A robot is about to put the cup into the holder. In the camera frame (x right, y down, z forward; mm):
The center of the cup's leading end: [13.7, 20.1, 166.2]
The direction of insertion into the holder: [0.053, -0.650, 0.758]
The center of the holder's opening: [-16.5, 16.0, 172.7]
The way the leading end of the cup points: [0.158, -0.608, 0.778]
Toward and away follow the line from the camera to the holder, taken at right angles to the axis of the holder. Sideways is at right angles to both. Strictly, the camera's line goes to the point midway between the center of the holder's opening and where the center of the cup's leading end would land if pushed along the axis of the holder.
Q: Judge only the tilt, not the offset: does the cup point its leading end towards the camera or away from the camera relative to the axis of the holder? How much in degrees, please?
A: Away, 2.2°
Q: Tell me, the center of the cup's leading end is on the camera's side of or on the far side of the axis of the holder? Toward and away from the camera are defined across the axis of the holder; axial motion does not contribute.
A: Camera's side
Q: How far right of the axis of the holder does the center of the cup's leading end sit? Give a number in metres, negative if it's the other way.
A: 0.0304
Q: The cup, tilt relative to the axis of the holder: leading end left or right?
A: Right
